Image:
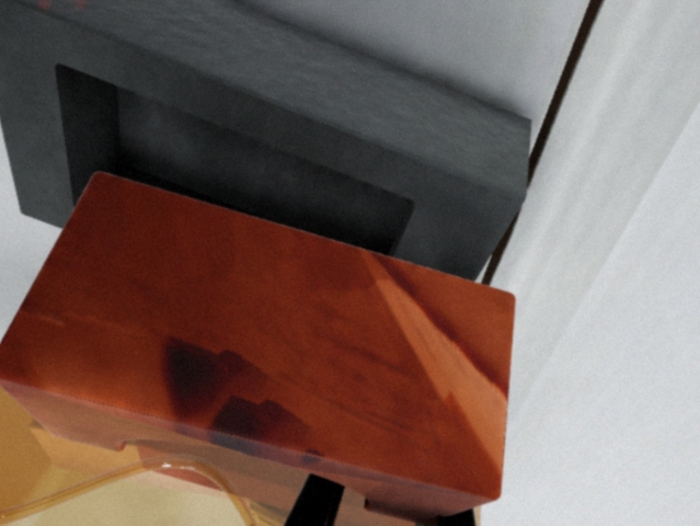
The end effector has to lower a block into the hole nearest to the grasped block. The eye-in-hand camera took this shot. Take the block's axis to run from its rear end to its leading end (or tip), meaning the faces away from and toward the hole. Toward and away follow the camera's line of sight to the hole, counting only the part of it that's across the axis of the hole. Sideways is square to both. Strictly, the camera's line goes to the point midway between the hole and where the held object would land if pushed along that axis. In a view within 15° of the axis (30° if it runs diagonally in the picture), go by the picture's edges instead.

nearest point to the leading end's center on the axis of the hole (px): (194, 256)
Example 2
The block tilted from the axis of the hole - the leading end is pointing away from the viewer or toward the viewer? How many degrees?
13° toward
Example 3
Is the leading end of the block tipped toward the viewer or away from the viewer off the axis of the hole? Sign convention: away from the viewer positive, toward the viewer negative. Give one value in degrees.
-13
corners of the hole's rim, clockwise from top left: (53, 61), (417, 202), (366, 319), (74, 209)
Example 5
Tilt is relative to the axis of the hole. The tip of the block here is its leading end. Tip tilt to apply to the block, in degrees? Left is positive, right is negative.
-9°
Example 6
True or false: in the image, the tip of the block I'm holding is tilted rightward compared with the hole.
False
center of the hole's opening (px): (229, 206)
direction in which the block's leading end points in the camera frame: [0.18, -0.86, 0.47]
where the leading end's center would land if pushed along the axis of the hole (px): (327, 229)
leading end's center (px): (302, 283)
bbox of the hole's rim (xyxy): [53, 61, 417, 319]
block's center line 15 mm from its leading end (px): (277, 369)
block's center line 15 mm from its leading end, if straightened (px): (269, 354)
